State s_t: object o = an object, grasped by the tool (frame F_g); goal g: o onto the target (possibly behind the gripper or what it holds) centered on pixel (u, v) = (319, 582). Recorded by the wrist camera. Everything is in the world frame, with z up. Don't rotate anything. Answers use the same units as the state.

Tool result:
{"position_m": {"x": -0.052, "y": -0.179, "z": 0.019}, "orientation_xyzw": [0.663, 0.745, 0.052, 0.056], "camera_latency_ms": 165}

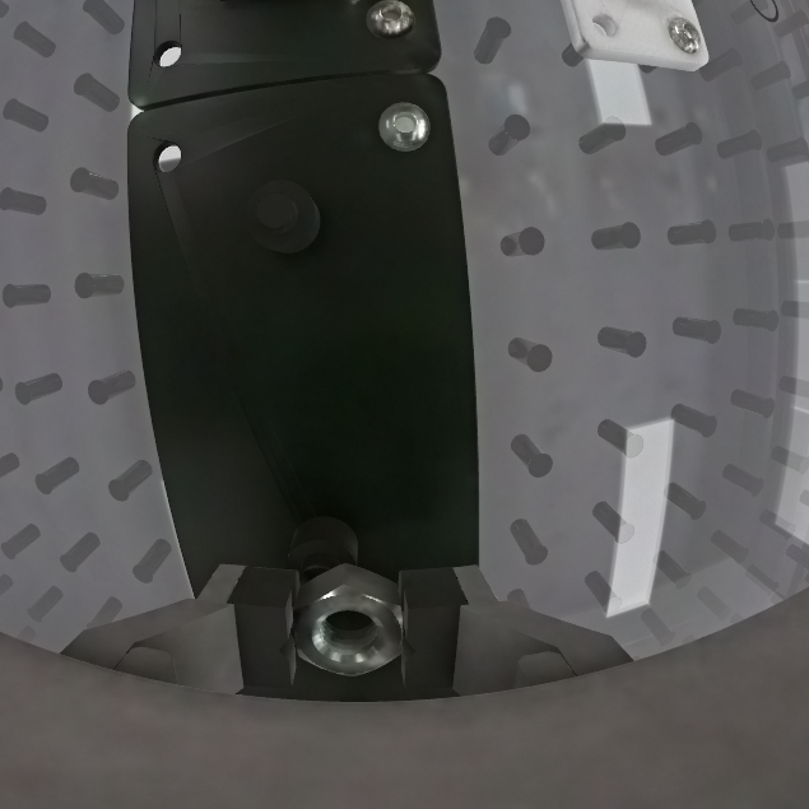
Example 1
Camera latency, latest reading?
165 ms
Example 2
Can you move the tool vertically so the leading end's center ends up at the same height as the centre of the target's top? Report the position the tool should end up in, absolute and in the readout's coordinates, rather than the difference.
{"x": -0.052, "y": -0.179, "z": 0.016}
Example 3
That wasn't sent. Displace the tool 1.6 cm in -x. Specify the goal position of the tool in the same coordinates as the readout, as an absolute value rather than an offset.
{"x": -0.068, "y": -0.179, "z": 0.019}
